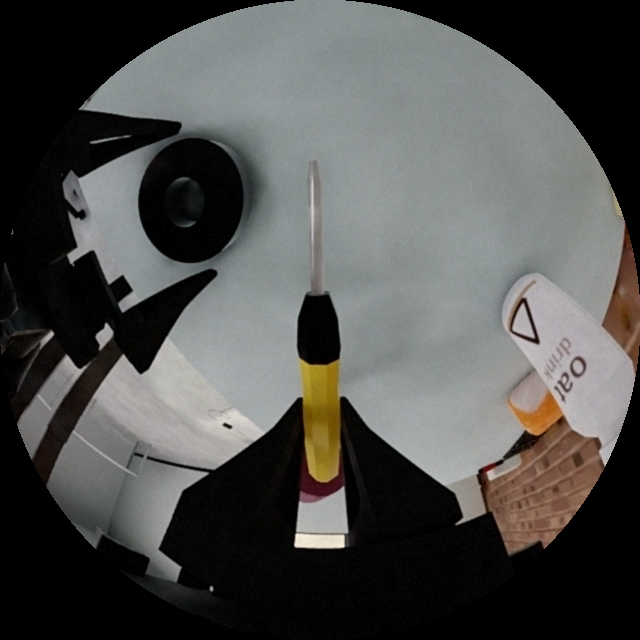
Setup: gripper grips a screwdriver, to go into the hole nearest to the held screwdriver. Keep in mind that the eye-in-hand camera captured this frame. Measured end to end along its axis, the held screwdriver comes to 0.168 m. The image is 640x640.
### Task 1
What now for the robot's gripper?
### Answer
Tilt the screwdriver's back end 15° right and 14° down in the image, pivoting on its leading end. Move the screwdriver 12.0 mm up in the image. Then push it straight in.
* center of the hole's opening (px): (318, 465)
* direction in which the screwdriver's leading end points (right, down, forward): [0.03, 0.93, 0.37]
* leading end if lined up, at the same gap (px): (324, 459)
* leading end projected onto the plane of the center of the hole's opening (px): (318, 480)
